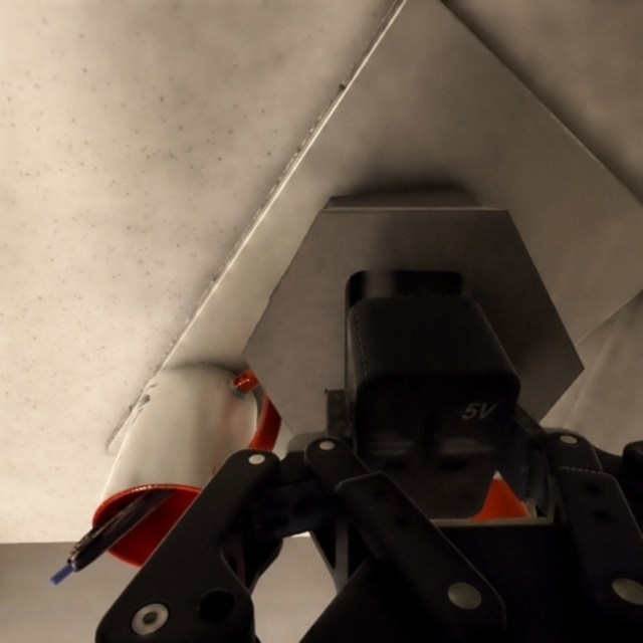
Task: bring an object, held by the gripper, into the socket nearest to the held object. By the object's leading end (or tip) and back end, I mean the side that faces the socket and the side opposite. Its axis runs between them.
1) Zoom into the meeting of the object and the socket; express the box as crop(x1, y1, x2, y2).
crop(240, 170, 630, 560)
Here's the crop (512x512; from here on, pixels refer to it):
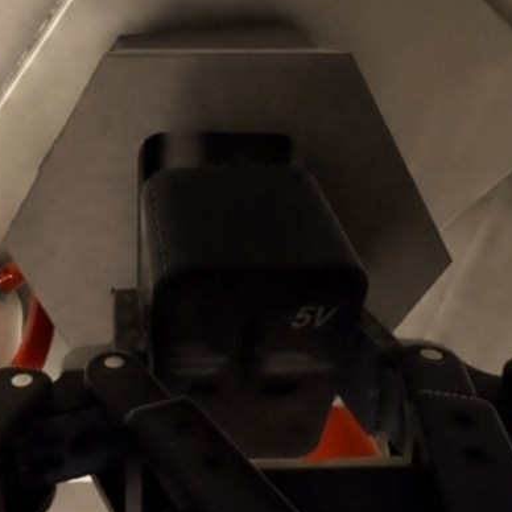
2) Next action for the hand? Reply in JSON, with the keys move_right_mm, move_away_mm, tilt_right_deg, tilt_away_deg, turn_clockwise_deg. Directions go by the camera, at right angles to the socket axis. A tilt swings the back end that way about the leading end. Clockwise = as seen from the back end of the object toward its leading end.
{"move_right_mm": -0.6, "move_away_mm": 0.3, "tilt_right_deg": -6, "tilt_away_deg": -21, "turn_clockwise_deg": 0}
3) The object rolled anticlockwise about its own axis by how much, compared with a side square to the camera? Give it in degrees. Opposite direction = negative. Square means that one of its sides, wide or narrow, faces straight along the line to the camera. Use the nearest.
-15
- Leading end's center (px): [218, 270]
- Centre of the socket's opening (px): [215, 251]
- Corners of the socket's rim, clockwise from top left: [138, 130], [306, 133], [286, 363], [136, 353]
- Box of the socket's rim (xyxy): [136, 130, 306, 363]
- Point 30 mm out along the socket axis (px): [218, 288]
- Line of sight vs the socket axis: 21°
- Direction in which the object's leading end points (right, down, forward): [-0.01, -0.58, 0.81]
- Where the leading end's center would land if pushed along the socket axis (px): [216, 250]
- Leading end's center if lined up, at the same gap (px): [217, 271]
